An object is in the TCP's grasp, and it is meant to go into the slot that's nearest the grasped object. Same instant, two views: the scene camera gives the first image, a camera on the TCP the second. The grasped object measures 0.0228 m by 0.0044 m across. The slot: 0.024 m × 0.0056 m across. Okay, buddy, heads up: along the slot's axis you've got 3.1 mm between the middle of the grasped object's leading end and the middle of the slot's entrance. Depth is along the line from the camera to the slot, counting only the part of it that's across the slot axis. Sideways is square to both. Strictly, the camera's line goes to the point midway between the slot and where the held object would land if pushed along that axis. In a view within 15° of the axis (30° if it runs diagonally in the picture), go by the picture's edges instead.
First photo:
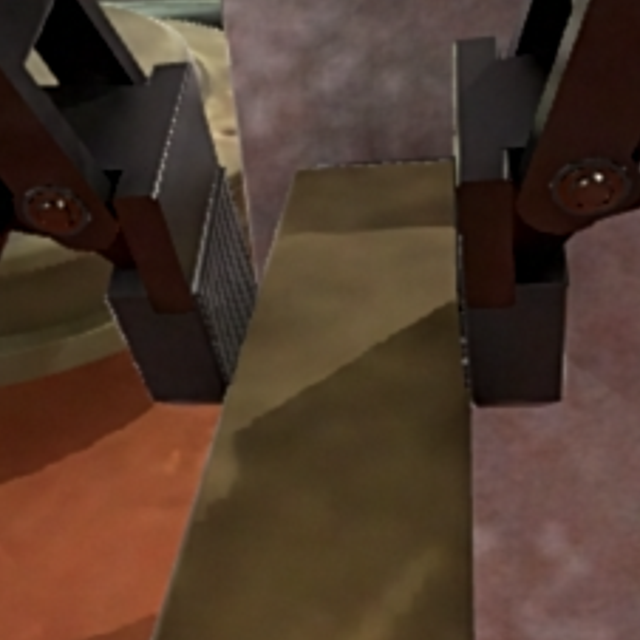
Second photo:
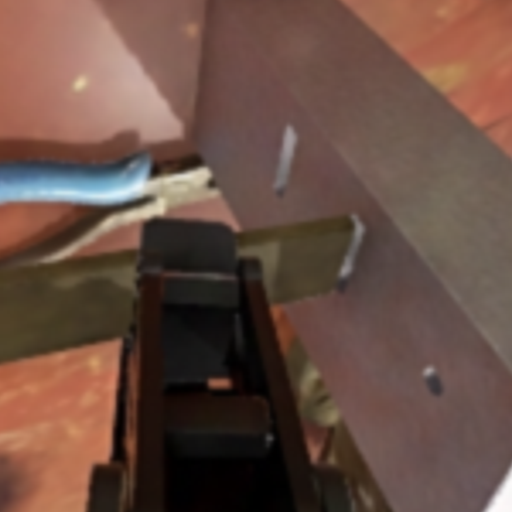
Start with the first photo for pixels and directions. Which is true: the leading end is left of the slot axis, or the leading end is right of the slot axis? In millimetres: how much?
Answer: Left, 3 mm
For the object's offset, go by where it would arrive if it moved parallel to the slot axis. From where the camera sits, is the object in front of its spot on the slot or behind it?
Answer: in front
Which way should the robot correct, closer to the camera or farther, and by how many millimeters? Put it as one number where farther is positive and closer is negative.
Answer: +2 mm
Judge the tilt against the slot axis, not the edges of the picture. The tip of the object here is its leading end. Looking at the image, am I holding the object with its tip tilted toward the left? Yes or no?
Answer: No
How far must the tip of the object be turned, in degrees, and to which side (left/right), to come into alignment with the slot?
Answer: 3 degrees, left
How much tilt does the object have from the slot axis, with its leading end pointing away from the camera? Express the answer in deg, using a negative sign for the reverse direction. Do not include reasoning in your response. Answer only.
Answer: -2
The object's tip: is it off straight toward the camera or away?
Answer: Toward, by 2°.
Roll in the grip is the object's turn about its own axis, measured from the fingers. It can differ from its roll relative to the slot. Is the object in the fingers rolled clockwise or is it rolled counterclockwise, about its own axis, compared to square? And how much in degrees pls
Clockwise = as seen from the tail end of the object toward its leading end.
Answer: Clockwise, 1 degree
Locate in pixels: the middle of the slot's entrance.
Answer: [403, 178]
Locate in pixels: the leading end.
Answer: [380, 176]
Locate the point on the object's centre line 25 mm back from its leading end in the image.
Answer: [366, 270]
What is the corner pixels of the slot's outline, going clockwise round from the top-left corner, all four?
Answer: [313, 165], [493, 152], [494, 191], [317, 202]
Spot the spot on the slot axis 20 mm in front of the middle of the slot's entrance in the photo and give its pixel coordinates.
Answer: [406, 243]
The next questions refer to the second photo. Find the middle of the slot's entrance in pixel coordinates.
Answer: [347, 255]
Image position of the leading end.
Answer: [342, 254]
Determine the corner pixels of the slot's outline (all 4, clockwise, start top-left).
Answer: [351, 211], [364, 227], [342, 297], [332, 280]
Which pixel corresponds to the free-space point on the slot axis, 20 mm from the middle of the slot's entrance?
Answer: [273, 275]
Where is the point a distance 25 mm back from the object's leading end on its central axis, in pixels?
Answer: [244, 272]
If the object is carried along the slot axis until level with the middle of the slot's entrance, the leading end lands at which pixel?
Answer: [353, 251]
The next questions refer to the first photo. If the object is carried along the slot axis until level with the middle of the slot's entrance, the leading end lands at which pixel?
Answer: [380, 168]
